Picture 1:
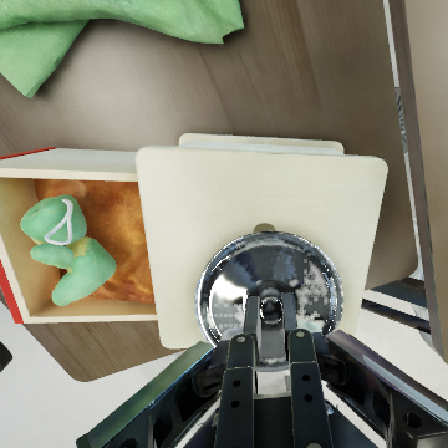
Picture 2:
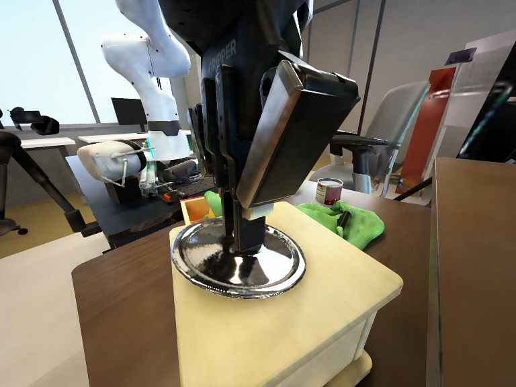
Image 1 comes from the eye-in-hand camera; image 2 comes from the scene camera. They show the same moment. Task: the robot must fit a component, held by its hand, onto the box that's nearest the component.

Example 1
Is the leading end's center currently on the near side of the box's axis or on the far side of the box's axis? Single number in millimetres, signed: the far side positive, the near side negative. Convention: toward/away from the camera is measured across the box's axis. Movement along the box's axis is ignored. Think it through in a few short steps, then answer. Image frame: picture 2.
Picture 2: leading end at (241, 246), box at (264, 249)
Picture 1: leading end at (270, 303), box at (264, 264)
Let g be the gap along the axis, d the offset away from picture 2's camera, and s the offset to the right in picture 2
s ≈ -18.6 mm
In picture 2 it looks 1.9 mm out along the axis: 0.76 g + 0.65 d + 0.05 s = 1.9
In picture 1 it looks 26.7 mm out along the axis: 0.49 g - 0.45 d - 0.75 s = 26.7
Solving: g = 14.5 mm, d = -12.6 mm
Final answer: -12.6
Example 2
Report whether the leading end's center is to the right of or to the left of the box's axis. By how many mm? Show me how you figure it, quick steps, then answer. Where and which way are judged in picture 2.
Leading end at (241, 246), box at (264, 249)
Gap along the axis ≈ 14.5 mm
Pushed straight on, it lands at (242, 261)
Its miss has a component of 22.1 px left
Scale that way ≈ 1.19 px/mm
Offset = 22.1 / 1.19 = 18.6 mm
Final answer: Left, 18.6 mm
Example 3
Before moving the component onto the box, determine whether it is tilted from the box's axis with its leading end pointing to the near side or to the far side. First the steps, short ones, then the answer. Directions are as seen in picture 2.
Leading end at (241, 246)
10 mm back along its center line: (243, 235)
If it were straight, that would be at (240, 236)
The difference has a component of 1.1 px to the far side
At about 0.81 px/mm, that's 1.1 / 0.81 = 1.4 mm
Its tail end leans asin(1.4 / 10) = 8° that way, so its leading end points to the near side
Final answer: Near side
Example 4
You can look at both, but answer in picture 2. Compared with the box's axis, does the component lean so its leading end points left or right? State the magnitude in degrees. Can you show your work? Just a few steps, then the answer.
Leading end at (241, 246)
10 mm back along its center line: (243, 235)
If it were straight, that would be at (240, 236)
The difference has a component of 2.7 px right
At about 1.32 px/mm, that's 2.7 / 1.32 = 2.0 mm
Its tail end leans asin(2.0 / 10) = 12° that way, so its leading end points left
Final answer: Left, 12°
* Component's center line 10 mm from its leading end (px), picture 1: (271, 309)
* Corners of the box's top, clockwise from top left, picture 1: (131, 145), (391, 158), (354, 343), (161, 350)
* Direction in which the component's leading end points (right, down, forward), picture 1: [-0.09, -0.17, 0.98]
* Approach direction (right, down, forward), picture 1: [-0.11, -0.40, 0.91]
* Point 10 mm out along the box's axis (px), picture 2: (264, 240)
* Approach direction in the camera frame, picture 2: [0.02, 0.92, 0.39]
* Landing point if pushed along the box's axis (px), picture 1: (269, 291)
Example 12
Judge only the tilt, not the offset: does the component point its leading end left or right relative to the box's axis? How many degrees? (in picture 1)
Right, 1°
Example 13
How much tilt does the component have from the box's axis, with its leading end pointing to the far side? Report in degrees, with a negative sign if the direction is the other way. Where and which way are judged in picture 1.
+14
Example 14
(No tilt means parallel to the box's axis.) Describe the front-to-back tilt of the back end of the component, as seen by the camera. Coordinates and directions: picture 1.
Leaning toward the camera
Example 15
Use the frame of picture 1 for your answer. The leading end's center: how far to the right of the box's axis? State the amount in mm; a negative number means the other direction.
+1.3
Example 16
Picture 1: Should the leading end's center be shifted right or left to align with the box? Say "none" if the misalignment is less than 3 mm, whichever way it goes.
none
